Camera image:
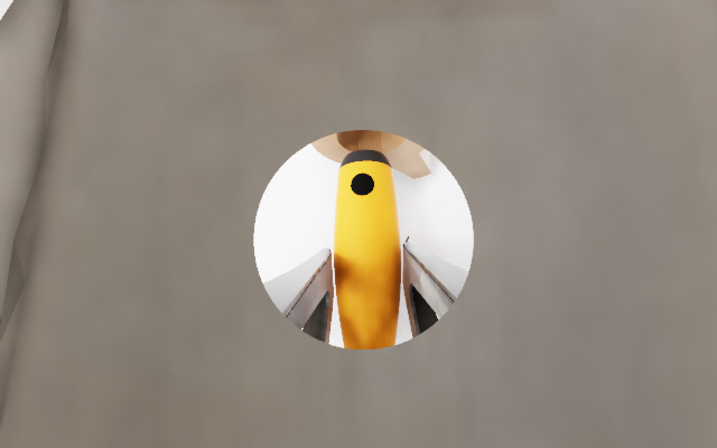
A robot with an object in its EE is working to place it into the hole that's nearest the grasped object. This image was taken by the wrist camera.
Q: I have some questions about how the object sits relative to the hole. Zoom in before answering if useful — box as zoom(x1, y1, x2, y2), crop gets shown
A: zoom(190, 20, 500, 330)
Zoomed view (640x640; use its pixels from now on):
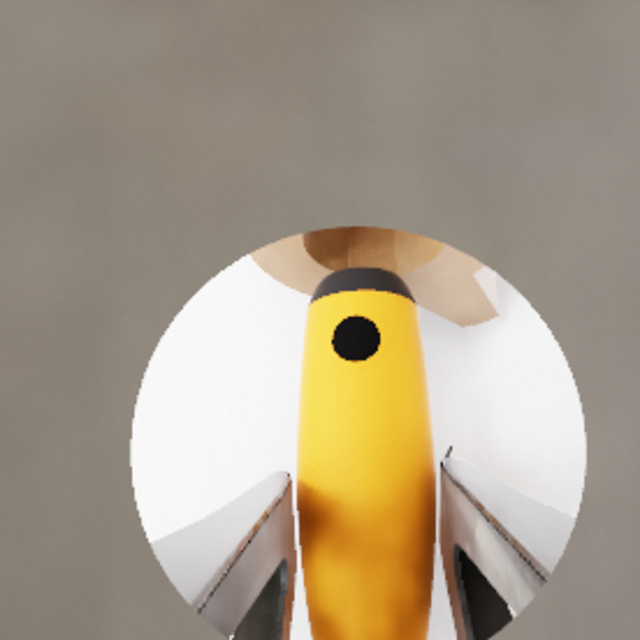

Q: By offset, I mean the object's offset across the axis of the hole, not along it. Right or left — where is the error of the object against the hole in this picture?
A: Left

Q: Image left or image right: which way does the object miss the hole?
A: Image left

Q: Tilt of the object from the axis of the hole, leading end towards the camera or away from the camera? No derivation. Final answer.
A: towards

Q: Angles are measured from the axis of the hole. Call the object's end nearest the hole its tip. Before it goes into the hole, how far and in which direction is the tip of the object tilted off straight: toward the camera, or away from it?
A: 6° toward the camera

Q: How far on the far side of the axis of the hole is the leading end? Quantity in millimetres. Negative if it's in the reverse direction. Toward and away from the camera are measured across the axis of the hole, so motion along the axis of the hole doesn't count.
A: 9.9

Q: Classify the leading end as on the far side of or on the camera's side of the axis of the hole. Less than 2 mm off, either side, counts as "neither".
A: far side

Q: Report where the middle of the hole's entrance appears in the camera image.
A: (375, 238)

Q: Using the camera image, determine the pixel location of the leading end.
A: (361, 285)

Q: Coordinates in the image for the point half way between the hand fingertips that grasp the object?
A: (366, 491)

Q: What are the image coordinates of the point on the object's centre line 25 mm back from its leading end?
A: (364, 404)

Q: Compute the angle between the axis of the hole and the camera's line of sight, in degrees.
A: 55 degrees

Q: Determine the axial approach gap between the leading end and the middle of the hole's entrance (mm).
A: 4.0 mm

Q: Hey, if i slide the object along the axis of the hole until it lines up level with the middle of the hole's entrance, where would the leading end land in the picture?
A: (360, 268)
